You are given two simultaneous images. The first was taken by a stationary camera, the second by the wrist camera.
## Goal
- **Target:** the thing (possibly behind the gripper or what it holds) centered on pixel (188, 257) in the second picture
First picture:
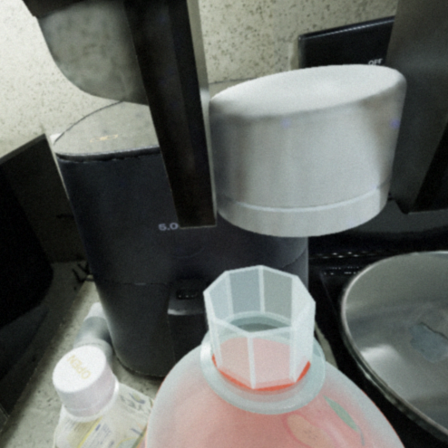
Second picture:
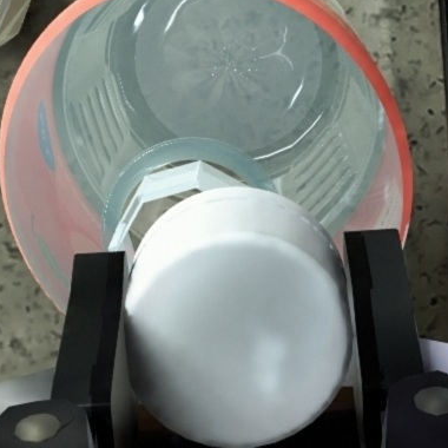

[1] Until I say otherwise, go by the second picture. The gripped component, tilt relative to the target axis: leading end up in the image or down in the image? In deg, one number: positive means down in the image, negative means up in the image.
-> -4.4
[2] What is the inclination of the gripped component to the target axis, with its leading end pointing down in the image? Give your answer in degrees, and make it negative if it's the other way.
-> -4.4
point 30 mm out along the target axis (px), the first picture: [249, 180]
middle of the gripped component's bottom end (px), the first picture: [293, 193]
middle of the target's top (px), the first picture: [255, 296]
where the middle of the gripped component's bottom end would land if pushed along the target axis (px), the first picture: [291, 293]
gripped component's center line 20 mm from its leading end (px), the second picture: [233, 343]
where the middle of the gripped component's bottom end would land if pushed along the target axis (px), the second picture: [239, 248]
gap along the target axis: 25.9 mm
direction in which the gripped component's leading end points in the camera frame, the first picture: [0.22, 0.82, 0.53]
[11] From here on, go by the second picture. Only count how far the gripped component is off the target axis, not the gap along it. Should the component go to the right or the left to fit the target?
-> It should go to the left.
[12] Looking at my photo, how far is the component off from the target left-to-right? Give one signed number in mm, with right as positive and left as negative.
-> +8.2 mm
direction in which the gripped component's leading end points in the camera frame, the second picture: [0.03, -0.21, 0.98]
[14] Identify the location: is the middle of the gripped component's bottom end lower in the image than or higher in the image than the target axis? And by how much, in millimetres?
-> higher, 1.6 mm
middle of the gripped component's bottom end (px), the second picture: [237, 290]
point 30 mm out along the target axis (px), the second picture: [179, 309]
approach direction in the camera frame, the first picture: [0.18, 0.86, 0.48]
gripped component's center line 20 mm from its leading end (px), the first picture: [293, 87]
